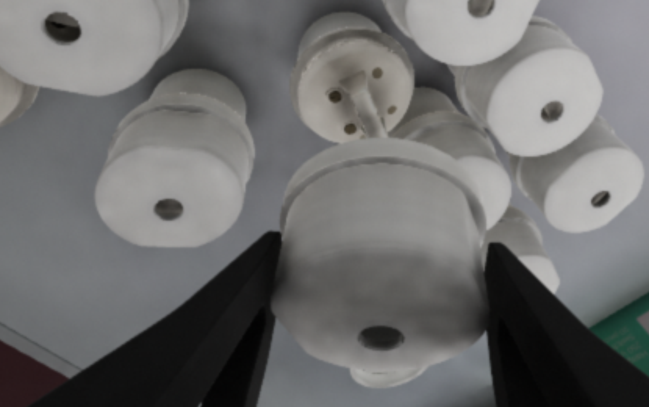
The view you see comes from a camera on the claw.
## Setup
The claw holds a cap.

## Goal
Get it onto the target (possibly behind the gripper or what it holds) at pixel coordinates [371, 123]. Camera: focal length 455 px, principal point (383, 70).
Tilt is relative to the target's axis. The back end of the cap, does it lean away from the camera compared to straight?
Yes
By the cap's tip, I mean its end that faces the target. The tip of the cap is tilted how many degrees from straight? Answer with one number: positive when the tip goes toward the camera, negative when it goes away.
+3.1°
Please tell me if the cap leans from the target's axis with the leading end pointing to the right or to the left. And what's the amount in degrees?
Right, 13.2°
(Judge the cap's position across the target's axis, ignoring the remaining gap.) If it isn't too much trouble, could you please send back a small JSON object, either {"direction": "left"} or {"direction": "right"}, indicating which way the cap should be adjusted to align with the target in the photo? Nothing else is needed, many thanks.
{"direction": "right"}
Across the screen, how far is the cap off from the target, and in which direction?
4.3 mm to the left
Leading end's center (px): (383, 212)
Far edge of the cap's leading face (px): (402, 271)
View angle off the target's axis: 34.5°
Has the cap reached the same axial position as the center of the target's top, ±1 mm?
No
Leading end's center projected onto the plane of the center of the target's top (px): (358, 125)
